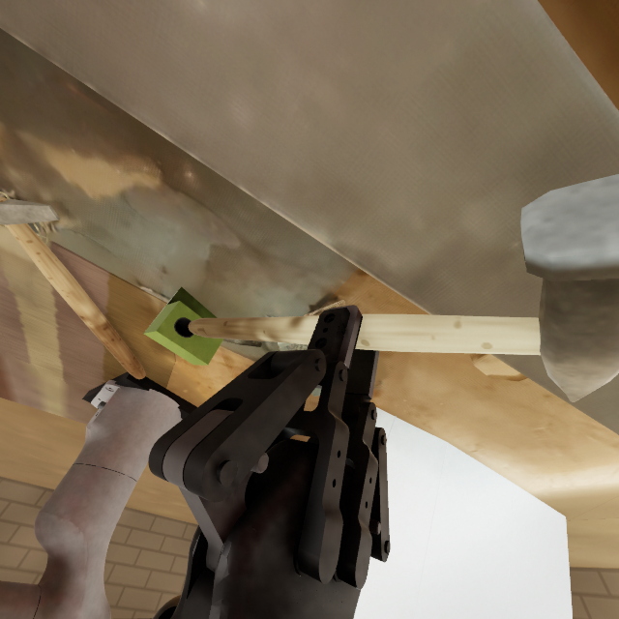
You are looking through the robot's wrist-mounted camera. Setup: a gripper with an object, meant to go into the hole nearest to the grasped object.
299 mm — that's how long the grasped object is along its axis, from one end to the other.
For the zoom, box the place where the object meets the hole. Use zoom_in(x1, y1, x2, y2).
zoom_in(140, 270, 260, 390)
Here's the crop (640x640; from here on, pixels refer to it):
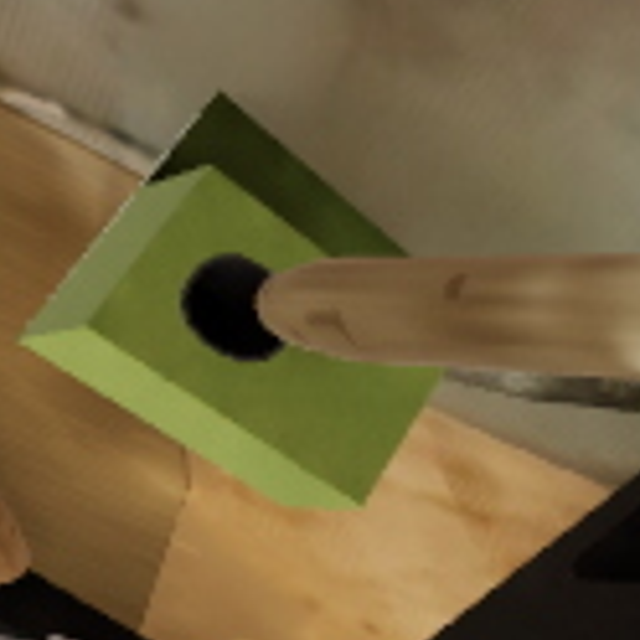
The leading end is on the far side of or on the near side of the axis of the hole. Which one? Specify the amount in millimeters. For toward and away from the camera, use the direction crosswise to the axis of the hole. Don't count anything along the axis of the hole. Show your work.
Leading end at (294, 307), hole at (240, 308)
Gap along the axis ≈ 37.2 mm
Pushed straight in, it lands at (211, 322)
Its miss has a component of 31.7 px to the near side
Scale that way ≈ 4.72 px/mm
Offset = 31.7 / 4.72 = 6.7 mm
Answer: 6.7 mm to the near side
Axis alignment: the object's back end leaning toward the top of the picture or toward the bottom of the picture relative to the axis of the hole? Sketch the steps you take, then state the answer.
Leading end at (294, 307)
50 mm back along its center line: (435, 310)
If it were straight, that would be at (432, 284)
The difference has a component of 26.9 px toward the bottom of the picture
At about 5.76 px/mm, that's 26.9 / 5.76 = 4.7 mm
Its back end leans asin(4.7 / 50) = 5° that way, so its leading end points toward the top of the picture
Answer: Down
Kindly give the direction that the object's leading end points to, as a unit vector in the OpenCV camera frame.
[-0.77, 0.03, 0.64]
